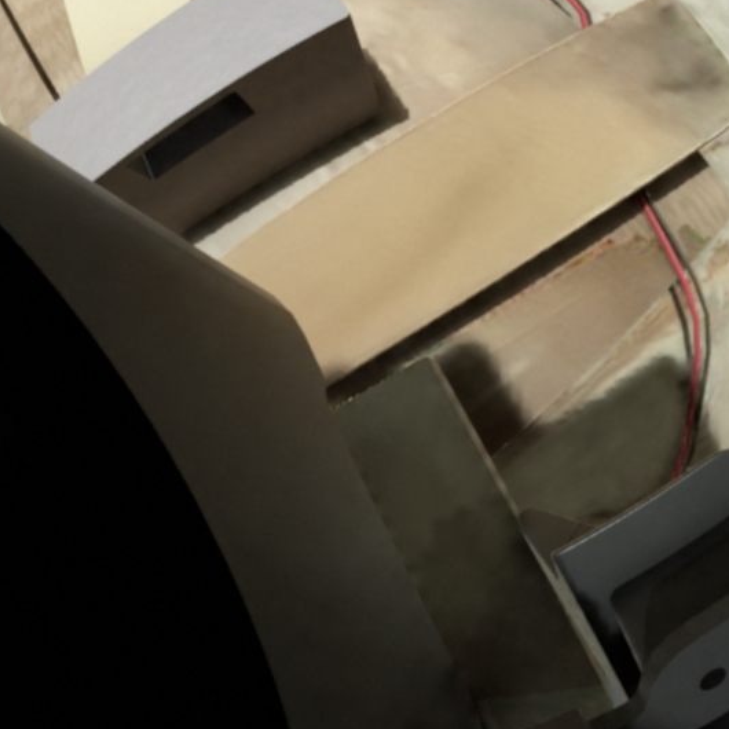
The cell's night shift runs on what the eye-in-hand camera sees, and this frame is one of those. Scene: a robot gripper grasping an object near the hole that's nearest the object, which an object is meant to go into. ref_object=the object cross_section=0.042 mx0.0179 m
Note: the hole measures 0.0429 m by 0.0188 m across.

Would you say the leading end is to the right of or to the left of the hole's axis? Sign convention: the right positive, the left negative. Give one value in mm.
11.3

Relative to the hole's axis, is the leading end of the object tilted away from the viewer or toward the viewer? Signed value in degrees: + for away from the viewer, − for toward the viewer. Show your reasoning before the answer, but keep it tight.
Leading end at (363, 396)
50 mm back along its center line: (451, 560)
If it were straight, that would be at (446, 550)
The difference has a component of 14.0 px toward the viewer
At about 1.42 px/mm, that's 14.0 / 1.42 = 9.9 mm
Its rear end leans asin(9.9 / 50) = 11° that way, so its leading end points away from the viewer
Final answer: 11

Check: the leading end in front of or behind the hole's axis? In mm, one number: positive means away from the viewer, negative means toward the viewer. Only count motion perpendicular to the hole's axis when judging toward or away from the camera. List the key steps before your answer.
Leading end at (363, 396), hole at (190, 138)
Gap along the axis ≈ 97.1 mm
Pushed straight in, it lands at (216, 108)
Its miss has a component of 15.4 px toward the viewer
Scale that way ≈ 1.63 px/mm
Offset = 15.4 / 1.63 = 9.4 mm
Final answer: -9.4

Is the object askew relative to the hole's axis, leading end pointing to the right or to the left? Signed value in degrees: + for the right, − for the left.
1

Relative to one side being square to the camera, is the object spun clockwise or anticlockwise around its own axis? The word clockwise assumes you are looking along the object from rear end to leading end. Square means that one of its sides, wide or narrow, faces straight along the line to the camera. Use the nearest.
anticlockwise

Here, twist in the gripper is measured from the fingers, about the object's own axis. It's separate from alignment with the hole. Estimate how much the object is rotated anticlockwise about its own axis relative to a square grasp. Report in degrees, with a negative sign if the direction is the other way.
-1
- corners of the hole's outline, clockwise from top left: (124, 166), (235, 90), (256, 113), (154, 180)
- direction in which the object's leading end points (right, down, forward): [-0.46, -0.84, 0.28]
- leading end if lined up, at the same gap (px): (326, 413)
